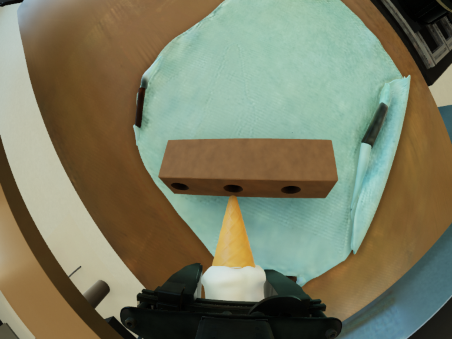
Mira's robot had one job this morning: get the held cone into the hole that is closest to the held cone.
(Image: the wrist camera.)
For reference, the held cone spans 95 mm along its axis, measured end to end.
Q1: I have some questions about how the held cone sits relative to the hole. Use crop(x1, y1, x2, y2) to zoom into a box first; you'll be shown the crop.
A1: crop(180, 170, 280, 270)
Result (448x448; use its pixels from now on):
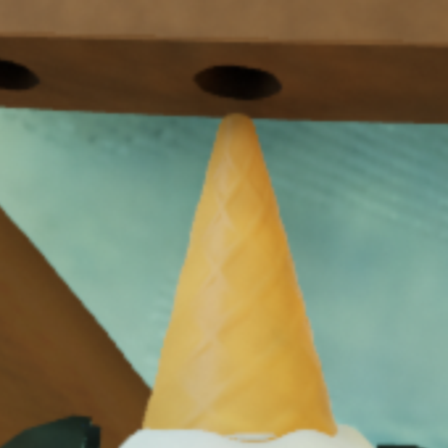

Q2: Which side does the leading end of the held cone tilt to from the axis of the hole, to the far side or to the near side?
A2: Far side

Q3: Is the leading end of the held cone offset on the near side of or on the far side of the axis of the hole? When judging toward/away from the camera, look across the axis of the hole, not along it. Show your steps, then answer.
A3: Leading end at (236, 115), hole at (237, 83)
Gap along the axis ≈ 2.6 mm
Pushed straight in, it lands at (237, 100)
Its miss has a component of 17.3 px to the far side
Scale that way ≈ 2.27 px/mm
Offset = 17.3 / 2.27 = 7.6 mm
Answer: Far side

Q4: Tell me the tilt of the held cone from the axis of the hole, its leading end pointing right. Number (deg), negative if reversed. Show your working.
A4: Leading end at (236, 115)
50 mm back along its center line: (239, 418)
If it were straight, that would be at (206, 418)
The difference has a component of 32.8 px right
At about 6.65 px/mm, that's 32.8 / 6.65 = 4.9 mm
Its tail end leans asin(4.9 / 50) = 6° that way, so its leading end points left
Answer: -6
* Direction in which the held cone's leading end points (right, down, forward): [0.00, -0.86, 0.51]
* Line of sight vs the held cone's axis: 67°
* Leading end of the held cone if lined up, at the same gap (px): (236, 98)
